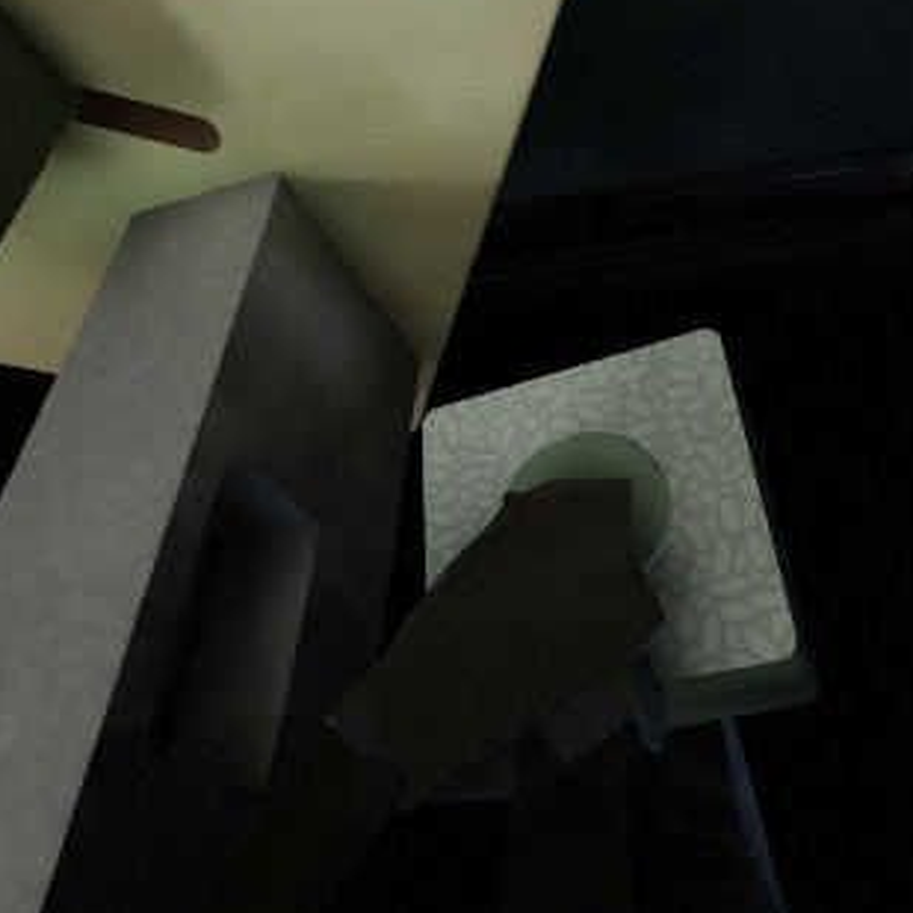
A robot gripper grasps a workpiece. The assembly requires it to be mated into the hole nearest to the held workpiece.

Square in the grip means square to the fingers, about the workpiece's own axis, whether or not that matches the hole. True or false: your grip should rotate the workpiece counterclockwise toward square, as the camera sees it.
False
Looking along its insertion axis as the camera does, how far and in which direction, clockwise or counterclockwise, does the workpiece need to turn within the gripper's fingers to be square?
It needs to turn 2° clockwise in the fingers.
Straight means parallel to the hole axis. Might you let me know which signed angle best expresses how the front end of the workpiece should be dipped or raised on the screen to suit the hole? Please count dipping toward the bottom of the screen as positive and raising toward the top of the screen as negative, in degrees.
-5°
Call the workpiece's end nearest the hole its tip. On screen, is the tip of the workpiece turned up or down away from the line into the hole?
down
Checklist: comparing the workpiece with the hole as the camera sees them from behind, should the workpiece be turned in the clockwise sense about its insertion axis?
Yes
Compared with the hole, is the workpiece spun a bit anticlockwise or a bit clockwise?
anticlockwise
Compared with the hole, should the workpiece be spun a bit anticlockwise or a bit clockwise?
clockwise
